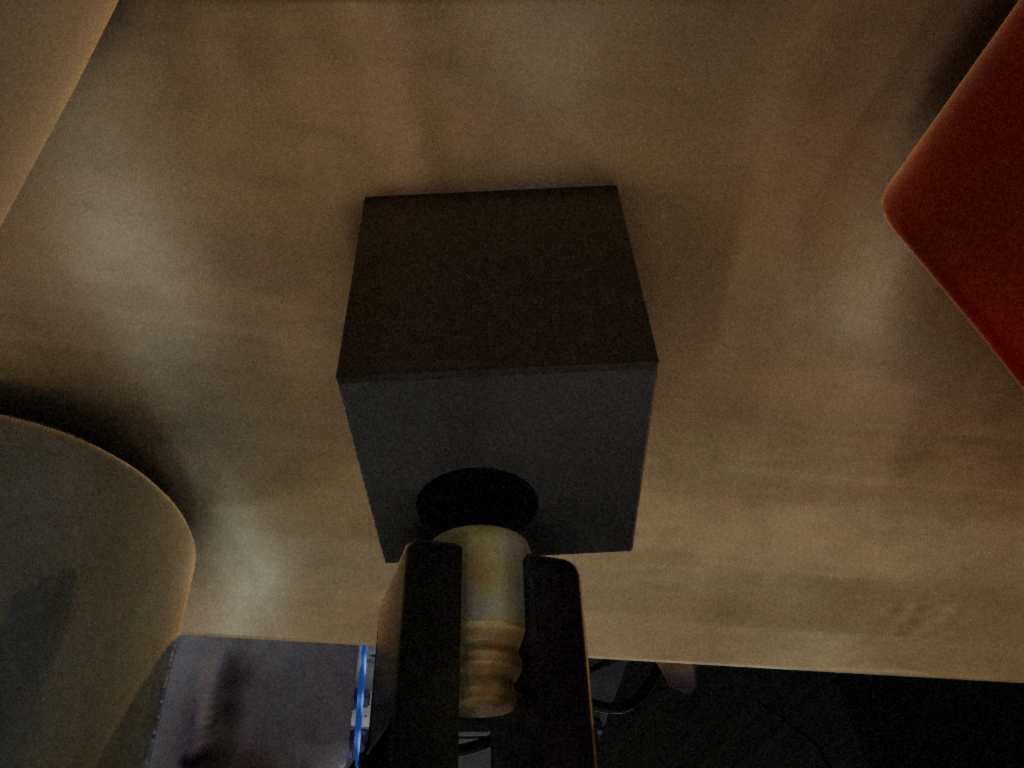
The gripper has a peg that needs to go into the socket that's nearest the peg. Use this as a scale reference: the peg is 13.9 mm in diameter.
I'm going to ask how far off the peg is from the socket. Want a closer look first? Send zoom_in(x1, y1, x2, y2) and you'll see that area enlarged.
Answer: zoom_in(250, 370, 640, 760)
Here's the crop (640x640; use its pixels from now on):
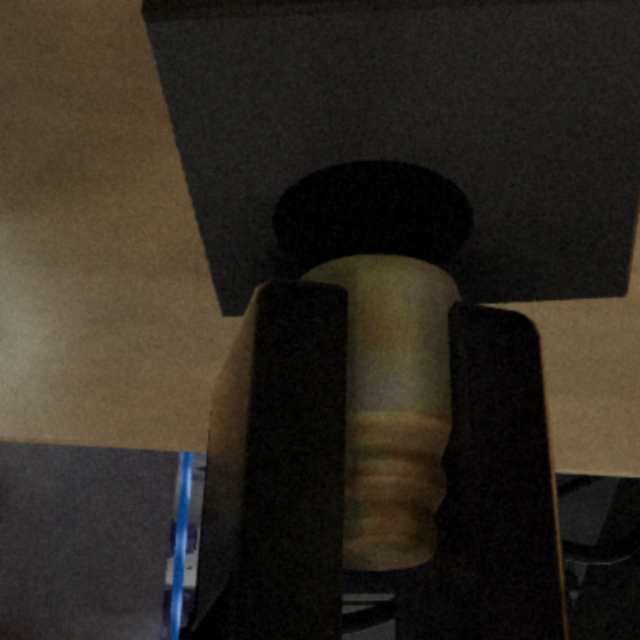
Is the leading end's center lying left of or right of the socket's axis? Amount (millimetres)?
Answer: 0 mm
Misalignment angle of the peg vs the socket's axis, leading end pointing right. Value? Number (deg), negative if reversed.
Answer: 1
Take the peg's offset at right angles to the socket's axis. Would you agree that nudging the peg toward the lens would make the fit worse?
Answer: No
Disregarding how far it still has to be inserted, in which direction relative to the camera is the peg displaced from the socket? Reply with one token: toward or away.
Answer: away
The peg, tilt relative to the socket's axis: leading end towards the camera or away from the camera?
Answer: towards
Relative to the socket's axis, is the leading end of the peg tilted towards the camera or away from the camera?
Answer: towards
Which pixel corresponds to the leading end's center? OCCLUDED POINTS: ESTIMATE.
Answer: (376, 288)
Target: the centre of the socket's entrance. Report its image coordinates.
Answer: (373, 223)
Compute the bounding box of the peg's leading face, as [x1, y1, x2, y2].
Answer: [291, 249, 460, 323]
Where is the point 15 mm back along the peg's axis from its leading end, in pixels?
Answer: (376, 475)
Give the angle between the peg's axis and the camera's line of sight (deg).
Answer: 65
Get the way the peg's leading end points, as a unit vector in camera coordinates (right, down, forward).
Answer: [-0.02, -0.80, 0.60]
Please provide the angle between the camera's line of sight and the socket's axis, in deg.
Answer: 54
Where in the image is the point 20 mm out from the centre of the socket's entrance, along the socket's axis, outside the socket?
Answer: (376, 459)
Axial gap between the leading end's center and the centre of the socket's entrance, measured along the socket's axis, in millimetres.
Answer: 3 mm
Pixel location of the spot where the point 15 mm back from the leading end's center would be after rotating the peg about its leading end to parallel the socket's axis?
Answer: (378, 464)
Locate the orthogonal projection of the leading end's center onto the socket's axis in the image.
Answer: (373, 255)
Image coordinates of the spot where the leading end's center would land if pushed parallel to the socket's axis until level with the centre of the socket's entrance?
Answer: (376, 256)
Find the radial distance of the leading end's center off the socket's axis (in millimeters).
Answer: 5
